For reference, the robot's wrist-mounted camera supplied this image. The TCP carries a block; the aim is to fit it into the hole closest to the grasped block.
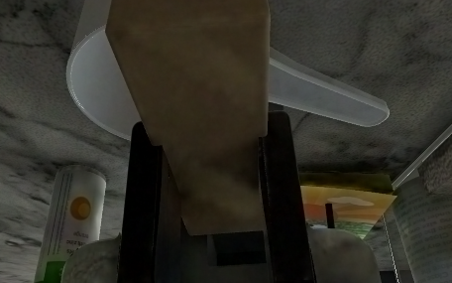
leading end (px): [225, 213]
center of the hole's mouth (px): [245, 241]
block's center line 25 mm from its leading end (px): [218, 172]
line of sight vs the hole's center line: 19.0 degrees
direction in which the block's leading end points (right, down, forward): [0.09, 0.53, 0.84]
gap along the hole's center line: 0.7 cm
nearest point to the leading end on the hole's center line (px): [245, 233]
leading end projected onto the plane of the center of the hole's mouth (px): [227, 221]

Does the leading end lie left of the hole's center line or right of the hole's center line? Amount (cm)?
0.5 cm left

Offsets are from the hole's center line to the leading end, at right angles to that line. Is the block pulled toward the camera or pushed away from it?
pushed

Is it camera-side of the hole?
No.

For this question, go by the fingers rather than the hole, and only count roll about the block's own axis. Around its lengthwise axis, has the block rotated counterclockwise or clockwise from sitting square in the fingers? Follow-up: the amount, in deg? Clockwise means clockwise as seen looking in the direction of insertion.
0.6 degrees counterclockwise

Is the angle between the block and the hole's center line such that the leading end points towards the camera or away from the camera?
towards
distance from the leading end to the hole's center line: 0.9 cm
